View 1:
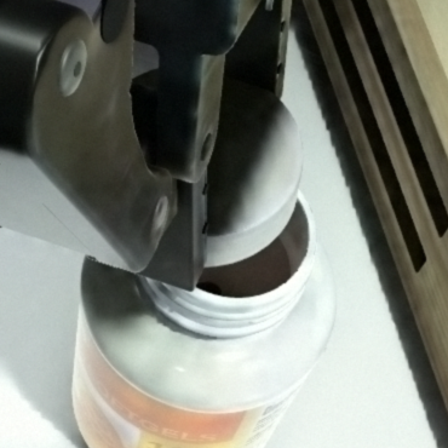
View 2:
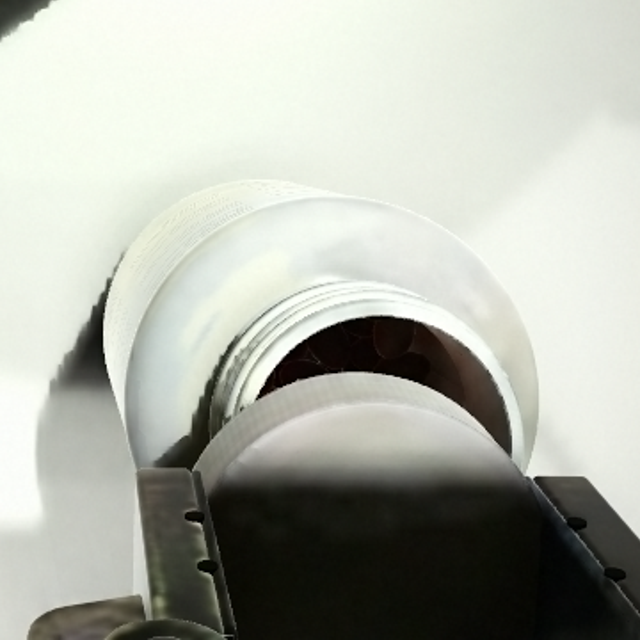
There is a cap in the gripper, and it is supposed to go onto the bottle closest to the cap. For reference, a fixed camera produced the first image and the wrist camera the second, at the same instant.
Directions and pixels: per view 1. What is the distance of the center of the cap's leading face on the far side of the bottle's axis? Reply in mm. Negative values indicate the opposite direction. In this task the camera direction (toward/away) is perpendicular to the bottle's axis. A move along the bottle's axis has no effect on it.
5.4
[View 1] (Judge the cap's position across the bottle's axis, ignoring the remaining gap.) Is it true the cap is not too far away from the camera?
No
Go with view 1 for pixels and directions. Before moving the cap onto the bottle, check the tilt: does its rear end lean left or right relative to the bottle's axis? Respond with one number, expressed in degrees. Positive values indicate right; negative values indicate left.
-5
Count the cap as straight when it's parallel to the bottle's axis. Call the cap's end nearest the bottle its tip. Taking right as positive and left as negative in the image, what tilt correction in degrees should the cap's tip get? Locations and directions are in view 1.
-5°
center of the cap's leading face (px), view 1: [195, 179]
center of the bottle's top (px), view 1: [231, 226]
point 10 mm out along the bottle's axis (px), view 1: [240, 199]
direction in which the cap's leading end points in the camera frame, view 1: [-0.11, 0.44, 0.89]
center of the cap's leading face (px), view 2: [348, 539]
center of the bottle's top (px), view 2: [378, 447]
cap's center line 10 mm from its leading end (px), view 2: [368, 575]
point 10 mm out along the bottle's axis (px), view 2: [400, 467]
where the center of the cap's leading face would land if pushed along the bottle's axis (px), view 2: [341, 530]
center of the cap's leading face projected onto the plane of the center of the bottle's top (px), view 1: [192, 190]
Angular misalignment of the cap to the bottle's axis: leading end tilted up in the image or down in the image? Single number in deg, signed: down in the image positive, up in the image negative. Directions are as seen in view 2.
-5
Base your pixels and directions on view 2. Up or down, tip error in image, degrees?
Up 5°
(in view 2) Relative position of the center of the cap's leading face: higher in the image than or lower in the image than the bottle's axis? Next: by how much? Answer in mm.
lower, 9.9 mm
